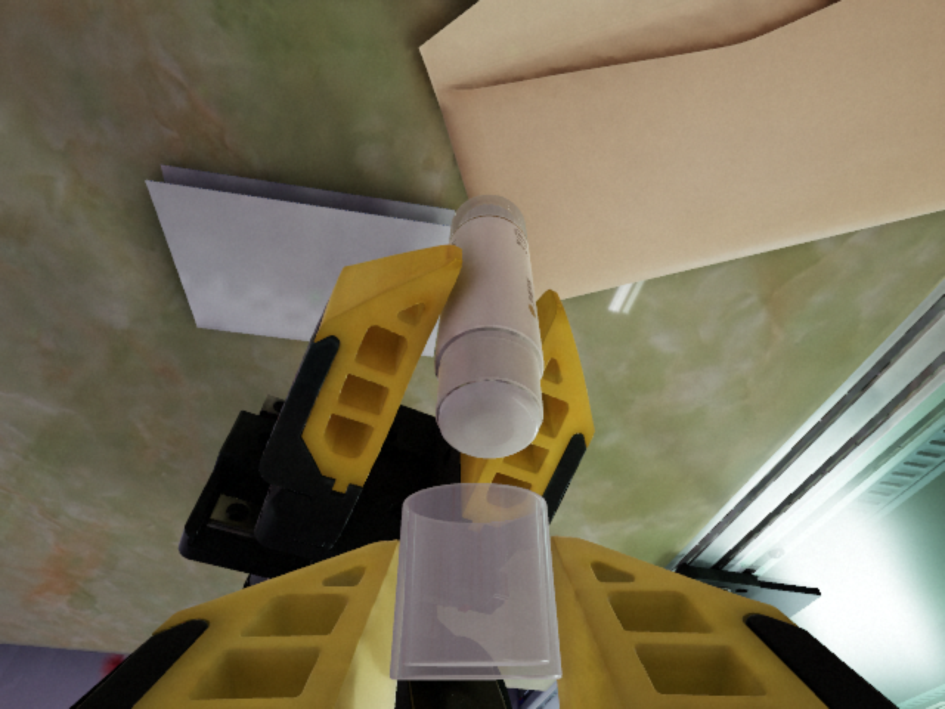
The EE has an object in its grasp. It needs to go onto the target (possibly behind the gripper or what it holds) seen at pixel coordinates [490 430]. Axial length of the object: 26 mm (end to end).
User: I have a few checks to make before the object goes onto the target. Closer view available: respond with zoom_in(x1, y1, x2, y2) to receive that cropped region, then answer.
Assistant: zoom_in(220, 200, 700, 680)
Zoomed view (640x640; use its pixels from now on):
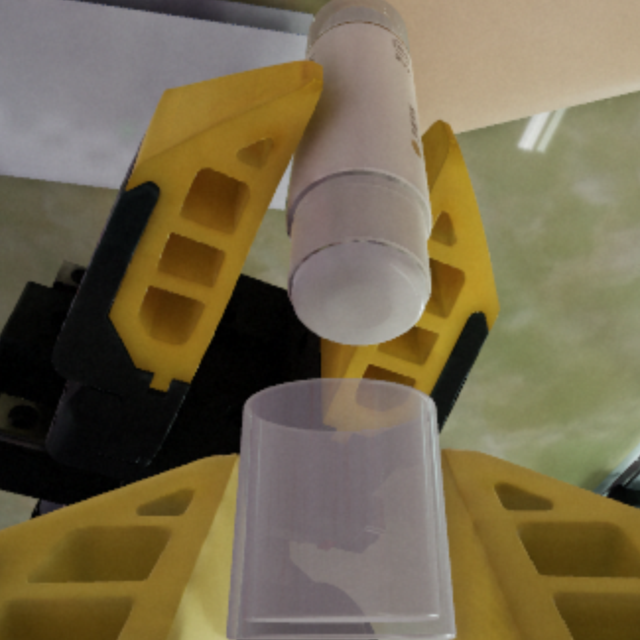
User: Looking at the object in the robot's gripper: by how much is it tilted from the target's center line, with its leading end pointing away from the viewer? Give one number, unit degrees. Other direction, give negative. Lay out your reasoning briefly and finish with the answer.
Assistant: If it were straight, the object would be seen about 56° from end-on
It's seen about 74° from end-on
Its rear end leans 74 - 56 = 18° away from the viewer, so its leading end points toward the viewer
=> -18
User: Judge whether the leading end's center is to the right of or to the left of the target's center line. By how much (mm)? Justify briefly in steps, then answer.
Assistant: Leading end at (339, 407), target at (360, 308)
Gap along the axis ≈ 16.9 mm
Pushed straight on, it lands at (339, 311)
Its miss has a component of 20.9 px to the left
Scale that way ≈ 6.58 px/mm
Offset = 20.9 / 6.58 = 3.2 mm
=> 3.2 mm left
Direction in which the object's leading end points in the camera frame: [0.00, -0.84, 0.54]
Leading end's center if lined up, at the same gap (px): (363, 404)
